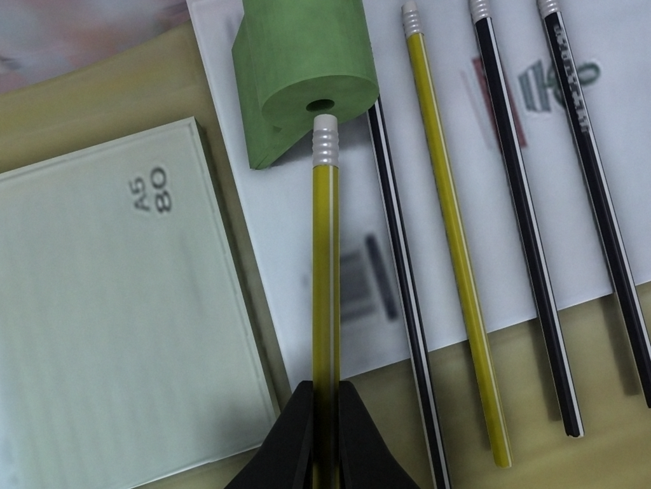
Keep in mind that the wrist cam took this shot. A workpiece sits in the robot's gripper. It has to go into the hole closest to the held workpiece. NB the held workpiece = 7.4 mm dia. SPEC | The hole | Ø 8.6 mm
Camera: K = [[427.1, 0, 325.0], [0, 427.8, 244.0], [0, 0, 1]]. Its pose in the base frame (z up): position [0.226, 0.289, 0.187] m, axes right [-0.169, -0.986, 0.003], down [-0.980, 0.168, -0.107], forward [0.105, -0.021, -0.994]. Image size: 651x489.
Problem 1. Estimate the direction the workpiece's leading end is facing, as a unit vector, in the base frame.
[0.98, -0.17, -0.06]

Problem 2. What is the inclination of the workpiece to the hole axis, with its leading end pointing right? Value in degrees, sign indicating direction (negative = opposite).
9

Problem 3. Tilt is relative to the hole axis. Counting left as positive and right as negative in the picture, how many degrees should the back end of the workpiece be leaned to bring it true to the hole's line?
-9°

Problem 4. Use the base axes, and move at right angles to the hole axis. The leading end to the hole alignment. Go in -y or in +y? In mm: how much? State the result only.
+y, 0.6 mm

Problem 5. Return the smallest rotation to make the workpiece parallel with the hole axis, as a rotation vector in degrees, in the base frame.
[0, -3, 10]

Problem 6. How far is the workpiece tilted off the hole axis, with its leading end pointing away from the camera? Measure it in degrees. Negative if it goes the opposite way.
4

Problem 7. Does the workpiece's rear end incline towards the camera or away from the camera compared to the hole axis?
towards

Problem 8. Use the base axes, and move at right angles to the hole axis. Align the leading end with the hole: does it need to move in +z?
no

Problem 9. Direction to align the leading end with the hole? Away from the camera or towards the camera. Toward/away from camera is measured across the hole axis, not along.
away

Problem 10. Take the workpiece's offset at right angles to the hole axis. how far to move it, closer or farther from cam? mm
farther, 4.2 mm
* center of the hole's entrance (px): (320, 106)
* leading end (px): (325, 117)
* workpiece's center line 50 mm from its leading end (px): (326, 295)
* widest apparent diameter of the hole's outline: 29 px
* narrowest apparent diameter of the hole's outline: 12 px
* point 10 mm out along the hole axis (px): (326, 138)
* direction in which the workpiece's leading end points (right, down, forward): [0.00, -0.99, 0.17]
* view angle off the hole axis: 66 degrees
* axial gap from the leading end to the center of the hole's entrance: 5.5 mm
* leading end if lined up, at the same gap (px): (323, 123)
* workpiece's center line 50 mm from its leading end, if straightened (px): (356, 293)
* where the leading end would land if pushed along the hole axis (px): (322, 99)
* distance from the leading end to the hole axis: 4.3 mm
